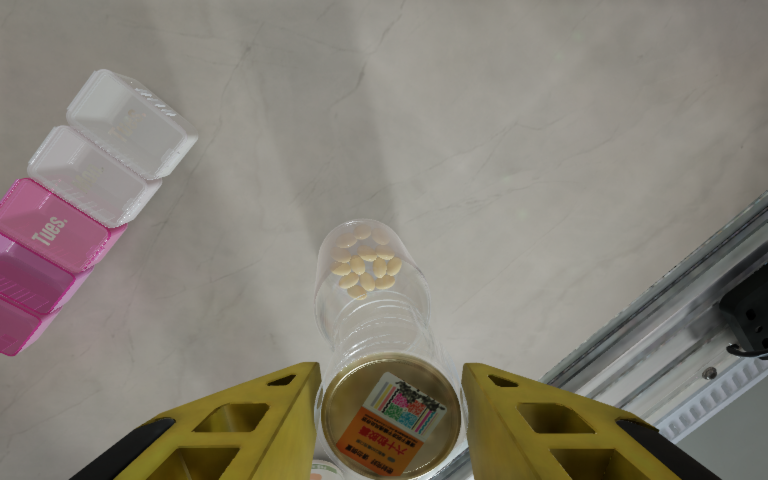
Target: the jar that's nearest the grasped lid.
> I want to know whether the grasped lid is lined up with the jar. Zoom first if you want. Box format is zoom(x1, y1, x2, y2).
zoom(270, 270, 470, 470)
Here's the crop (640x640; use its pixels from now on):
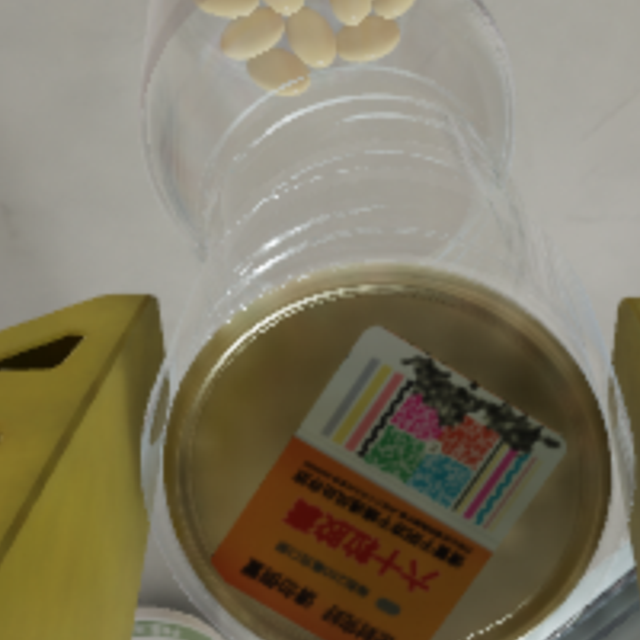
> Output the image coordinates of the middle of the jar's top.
(370, 281)
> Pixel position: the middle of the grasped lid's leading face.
(388, 368)
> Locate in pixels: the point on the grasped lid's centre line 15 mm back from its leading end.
(385, 479)
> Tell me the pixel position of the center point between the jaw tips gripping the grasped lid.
(385, 336)
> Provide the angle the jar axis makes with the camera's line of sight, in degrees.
38°
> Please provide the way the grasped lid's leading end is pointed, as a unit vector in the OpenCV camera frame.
[0.04, -0.13, 0.99]
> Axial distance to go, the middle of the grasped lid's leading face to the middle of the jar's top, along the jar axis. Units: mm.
12.3 mm
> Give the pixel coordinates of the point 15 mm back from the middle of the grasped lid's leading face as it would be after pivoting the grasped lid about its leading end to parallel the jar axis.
(421, 506)
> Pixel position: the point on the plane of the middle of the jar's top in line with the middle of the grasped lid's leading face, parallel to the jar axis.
(367, 282)
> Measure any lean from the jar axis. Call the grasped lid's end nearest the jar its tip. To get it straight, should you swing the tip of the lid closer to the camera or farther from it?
closer
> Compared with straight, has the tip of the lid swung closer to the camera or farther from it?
farther
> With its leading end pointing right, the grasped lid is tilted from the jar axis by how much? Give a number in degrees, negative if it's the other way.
9
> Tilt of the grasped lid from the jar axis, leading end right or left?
right
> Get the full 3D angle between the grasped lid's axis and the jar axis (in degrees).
15°
